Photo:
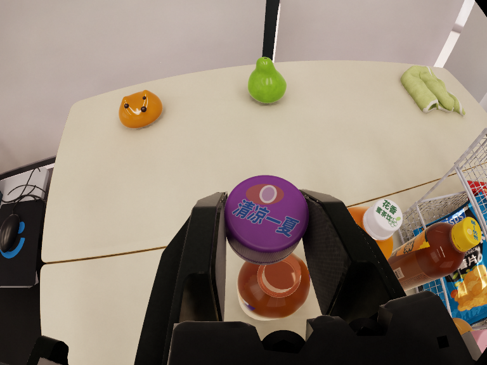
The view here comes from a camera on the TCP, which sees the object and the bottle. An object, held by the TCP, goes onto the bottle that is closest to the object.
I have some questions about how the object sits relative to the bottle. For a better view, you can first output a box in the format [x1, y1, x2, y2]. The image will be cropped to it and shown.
[190, 140, 340, 290]
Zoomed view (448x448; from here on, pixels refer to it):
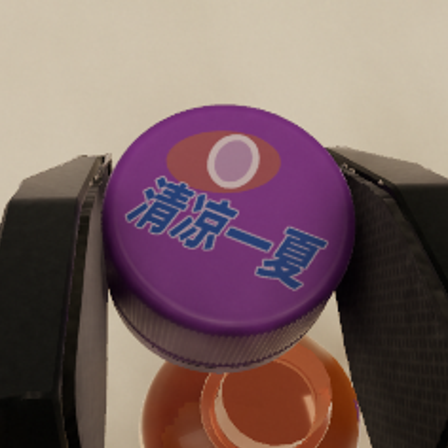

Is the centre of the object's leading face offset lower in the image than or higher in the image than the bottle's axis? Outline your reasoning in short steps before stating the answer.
Leading end at (217, 266), bottle at (277, 391)
Gap along the axis ≈ 68.3 mm
Pushed straight on, it lands at (194, 380)
Its miss has a component of 13.2 px toward the top of the picture
Scale that way ≈ 4.43 px/mm
Offset = 13.2 / 4.43 = 3.0 mm
Answer: Higher

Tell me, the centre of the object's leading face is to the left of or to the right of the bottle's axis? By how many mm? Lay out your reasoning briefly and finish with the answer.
Leading end at (217, 266), bottle at (277, 391)
Gap along the axis ≈ 68.3 mm
Pushed straight on, it lands at (194, 380)
Its miss has a component of 81.8 px to the left
Scale that way ≈ 4.62 px/mm
Offset = 81.8 / 4.62 = 17.7 mm
Answer: 17.7 mm left

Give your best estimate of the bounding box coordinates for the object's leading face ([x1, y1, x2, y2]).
[106, 169, 326, 373]

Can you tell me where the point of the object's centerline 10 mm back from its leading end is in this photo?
(225, 236)

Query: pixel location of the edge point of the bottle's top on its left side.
(221, 392)

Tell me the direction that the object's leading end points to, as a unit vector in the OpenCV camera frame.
[-0.01, 0.53, 0.85]

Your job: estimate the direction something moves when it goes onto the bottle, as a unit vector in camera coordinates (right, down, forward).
[0.00, 0.53, 0.85]

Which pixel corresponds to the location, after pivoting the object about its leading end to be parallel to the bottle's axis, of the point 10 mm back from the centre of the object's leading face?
(223, 235)
